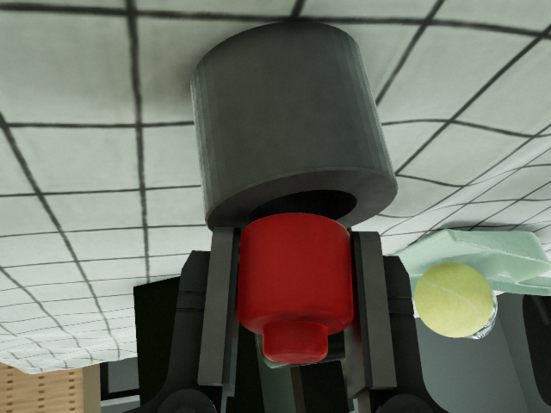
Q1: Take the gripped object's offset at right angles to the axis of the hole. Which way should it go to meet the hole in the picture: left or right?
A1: Right
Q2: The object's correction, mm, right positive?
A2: 3.1 mm
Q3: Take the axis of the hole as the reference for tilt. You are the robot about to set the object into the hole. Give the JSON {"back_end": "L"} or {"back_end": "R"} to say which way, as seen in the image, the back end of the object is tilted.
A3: {"back_end": "L"}
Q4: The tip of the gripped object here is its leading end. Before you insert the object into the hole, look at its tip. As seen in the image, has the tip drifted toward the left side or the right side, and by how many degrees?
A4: The right side, 8.9 degrees
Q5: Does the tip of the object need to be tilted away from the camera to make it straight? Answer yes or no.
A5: no
